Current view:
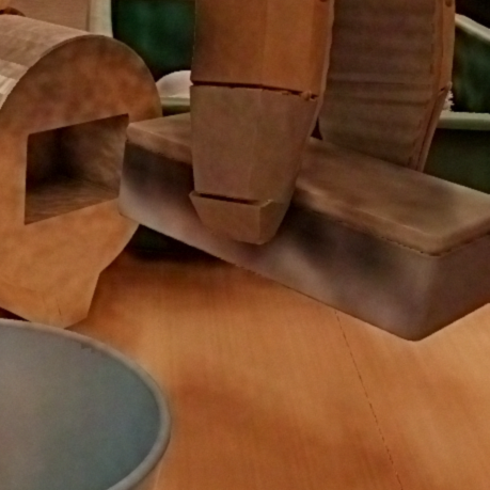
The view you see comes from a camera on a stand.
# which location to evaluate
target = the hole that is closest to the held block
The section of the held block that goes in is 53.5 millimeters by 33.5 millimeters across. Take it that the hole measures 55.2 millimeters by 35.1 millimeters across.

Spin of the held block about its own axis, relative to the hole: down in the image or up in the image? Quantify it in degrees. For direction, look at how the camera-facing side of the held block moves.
1 deg up

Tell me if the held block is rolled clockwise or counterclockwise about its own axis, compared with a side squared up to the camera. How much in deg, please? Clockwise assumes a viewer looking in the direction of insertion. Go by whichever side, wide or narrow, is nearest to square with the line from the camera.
22 deg counterclockwise

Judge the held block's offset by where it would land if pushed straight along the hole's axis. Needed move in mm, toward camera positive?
6 mm

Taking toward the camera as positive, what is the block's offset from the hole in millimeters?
-6 mm

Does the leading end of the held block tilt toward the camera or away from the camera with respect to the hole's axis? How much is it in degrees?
0 deg

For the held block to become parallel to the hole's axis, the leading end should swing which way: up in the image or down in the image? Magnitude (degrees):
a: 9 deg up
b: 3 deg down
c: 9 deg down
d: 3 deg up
b

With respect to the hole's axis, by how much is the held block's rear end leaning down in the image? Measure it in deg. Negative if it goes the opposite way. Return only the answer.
+3

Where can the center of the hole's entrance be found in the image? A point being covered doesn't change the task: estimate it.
[78, 167]

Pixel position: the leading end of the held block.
[166, 156]

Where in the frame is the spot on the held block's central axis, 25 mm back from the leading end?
[219, 176]

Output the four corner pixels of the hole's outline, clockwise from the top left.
[27, 134], [129, 112], [123, 196], [23, 225]

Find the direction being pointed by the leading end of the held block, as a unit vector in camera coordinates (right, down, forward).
[-0.74, -0.30, 0.61]

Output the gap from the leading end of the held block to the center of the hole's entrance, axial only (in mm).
34

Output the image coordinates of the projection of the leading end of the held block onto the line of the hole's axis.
[145, 190]

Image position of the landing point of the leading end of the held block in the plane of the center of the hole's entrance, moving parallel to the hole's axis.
[99, 136]
